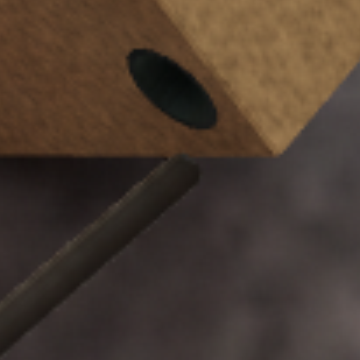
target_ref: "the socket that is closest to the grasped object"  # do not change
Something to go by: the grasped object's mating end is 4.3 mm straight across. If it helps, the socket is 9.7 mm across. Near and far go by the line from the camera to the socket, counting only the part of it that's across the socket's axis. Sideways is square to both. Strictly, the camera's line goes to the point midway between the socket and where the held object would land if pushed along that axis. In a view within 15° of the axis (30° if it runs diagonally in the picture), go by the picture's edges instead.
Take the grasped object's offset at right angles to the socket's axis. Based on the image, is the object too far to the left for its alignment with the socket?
No
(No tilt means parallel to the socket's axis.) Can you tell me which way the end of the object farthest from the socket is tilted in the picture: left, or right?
Left
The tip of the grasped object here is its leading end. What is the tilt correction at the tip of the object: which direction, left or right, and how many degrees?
Left, 8°
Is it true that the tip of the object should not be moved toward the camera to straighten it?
Yes
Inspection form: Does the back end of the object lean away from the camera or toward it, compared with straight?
The back end leans 6° away from the camera.
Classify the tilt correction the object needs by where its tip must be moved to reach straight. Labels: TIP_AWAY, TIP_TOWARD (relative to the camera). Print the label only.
TIP_AWAY
